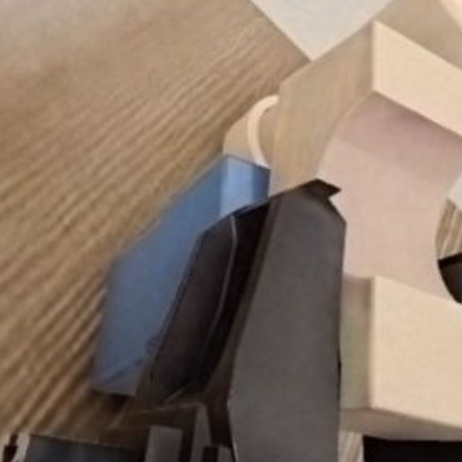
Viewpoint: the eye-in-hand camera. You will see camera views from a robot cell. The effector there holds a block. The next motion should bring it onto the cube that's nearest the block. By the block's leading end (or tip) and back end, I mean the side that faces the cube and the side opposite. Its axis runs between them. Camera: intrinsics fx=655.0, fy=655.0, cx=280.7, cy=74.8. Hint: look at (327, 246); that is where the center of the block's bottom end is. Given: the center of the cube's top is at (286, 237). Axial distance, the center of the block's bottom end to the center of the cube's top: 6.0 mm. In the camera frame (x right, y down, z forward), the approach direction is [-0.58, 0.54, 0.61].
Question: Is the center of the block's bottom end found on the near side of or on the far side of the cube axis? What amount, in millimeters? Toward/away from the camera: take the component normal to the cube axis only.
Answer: 2.3 mm to the far side

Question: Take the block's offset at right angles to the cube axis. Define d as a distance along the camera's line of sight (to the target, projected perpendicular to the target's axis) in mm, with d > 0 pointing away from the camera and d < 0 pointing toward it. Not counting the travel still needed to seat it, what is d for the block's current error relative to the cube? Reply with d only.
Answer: 2.3

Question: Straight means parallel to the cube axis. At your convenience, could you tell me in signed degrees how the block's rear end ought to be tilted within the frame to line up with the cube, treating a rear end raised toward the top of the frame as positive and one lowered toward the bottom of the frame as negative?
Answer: +7°

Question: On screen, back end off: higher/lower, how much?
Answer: Lower, 7°

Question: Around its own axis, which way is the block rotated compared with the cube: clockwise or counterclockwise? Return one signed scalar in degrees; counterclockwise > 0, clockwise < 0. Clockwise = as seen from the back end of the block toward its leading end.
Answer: -1

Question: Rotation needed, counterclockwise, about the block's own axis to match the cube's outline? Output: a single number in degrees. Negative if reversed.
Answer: 1

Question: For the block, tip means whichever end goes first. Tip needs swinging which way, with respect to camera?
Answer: Toward the camera.

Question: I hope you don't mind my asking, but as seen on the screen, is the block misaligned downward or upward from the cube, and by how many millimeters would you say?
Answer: Downward, 5.5 mm

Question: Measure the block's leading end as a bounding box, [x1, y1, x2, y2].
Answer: [244, 82, 384, 440]

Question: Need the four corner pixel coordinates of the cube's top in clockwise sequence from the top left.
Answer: (222, 148), (340, 191), (352, 331), (215, 297)

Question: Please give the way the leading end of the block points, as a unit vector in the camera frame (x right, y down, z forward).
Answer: [-0.60, 0.41, 0.69]

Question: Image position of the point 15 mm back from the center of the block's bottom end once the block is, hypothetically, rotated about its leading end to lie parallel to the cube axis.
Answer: (380, 213)

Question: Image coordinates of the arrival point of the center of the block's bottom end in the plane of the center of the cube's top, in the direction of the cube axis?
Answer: (308, 257)
